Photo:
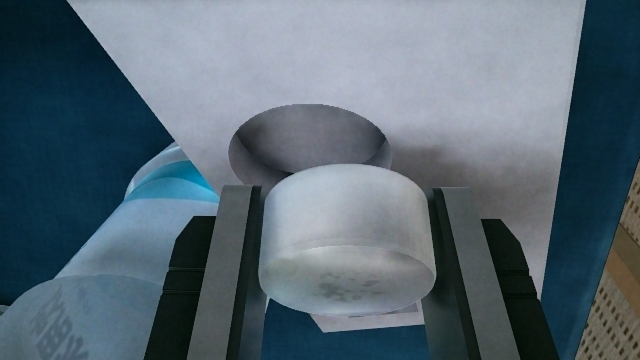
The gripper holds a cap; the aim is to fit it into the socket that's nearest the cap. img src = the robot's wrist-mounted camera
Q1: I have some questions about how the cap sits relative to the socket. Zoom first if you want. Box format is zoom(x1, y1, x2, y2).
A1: zoom(190, 0, 550, 360)
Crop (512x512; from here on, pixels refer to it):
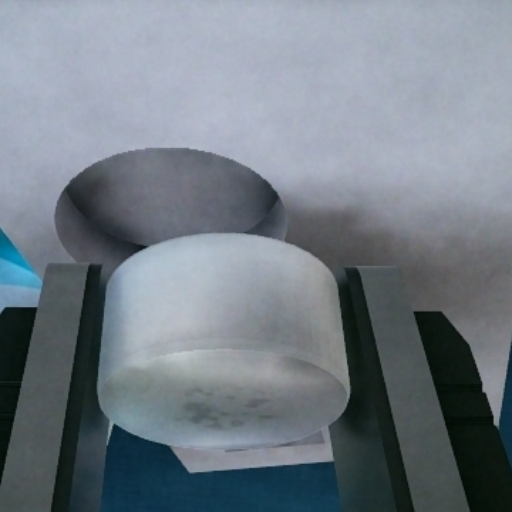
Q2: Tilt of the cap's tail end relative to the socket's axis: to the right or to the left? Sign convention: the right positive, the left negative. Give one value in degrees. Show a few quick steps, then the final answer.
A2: Leading end at (220, 300)
10 mm back along its center line: (221, 370)
If it were straight, that would be at (221, 369)
The difference has a component of 0.2 px to the right
At about 8.2 px/mm, that's 0.2 / 8.2 = 0.0 mm
Its tail end leans asin(0.0 / 10) = 0° that way
Final answer: 0
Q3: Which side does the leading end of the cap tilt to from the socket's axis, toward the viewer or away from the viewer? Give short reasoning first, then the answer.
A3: Leading end at (220, 300)
10 mm back along its center line: (221, 370)
If it were straight, that would be at (221, 369)
The difference has a component of 1.3 px away from the viewer
At about 3.87 px/mm, that's 1.3 / 3.87 = 0.3 mm
Its tail end leans asin(0.3 / 10) = 2° that way, so its leading end points toward the viewer
Final answer: Toward
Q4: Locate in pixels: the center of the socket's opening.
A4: (170, 230)
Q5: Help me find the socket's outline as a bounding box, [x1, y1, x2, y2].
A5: [55, 147, 286, 294]
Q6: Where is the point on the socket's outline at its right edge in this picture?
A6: (286, 231)
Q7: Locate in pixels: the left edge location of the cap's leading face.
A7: (105, 299)
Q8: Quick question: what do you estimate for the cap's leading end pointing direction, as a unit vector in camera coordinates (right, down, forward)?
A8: [0.02, -0.82, 0.57]
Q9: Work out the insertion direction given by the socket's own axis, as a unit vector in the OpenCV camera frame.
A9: [0.02, -0.80, 0.60]
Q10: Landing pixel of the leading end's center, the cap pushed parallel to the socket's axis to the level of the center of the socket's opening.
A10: (220, 230)
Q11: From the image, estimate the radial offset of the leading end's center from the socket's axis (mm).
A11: 6.9
